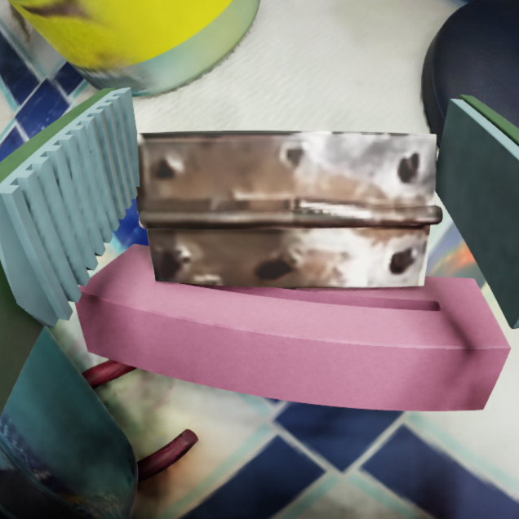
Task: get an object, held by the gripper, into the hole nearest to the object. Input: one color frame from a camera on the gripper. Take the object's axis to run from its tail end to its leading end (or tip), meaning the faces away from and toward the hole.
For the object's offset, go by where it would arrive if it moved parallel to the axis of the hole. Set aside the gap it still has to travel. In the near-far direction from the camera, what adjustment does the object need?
Move it nearer the camera.
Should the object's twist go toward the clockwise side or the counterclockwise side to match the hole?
clockwise
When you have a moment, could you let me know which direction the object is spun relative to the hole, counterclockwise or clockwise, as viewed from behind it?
Counterclockwise
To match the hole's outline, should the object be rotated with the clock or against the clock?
with
